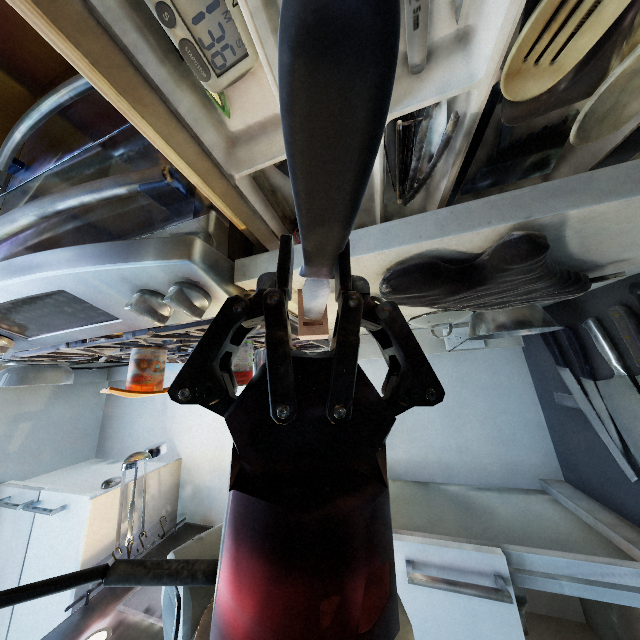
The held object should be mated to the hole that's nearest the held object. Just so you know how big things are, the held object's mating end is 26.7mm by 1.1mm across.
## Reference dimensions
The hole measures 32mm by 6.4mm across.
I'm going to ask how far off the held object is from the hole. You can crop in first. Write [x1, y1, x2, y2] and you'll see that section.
[260, 260, 360, 360]
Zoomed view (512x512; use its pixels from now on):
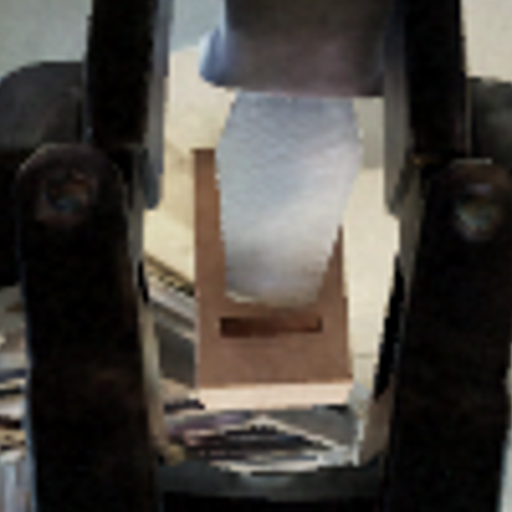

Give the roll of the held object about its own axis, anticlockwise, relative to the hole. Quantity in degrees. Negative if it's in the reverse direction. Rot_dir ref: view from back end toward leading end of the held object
-5

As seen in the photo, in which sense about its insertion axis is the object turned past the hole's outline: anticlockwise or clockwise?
clockwise

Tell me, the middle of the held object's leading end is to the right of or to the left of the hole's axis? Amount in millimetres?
0 mm

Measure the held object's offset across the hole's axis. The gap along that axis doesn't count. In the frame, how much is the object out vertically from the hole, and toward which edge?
5 mm, toward the top edge

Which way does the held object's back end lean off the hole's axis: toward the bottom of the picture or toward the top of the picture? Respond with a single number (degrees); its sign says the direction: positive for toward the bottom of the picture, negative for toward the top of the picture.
1

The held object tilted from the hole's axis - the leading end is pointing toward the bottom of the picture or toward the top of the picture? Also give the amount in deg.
up, 1 degree
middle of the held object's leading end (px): [272, 303]
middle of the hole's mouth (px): [270, 325]
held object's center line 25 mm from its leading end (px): [273, 282]
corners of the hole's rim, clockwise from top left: [218, 317], [321, 313], [322, 333], [219, 337]
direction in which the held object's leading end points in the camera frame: [-0.05, 0.24, 0.97]
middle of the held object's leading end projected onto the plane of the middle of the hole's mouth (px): [272, 308]
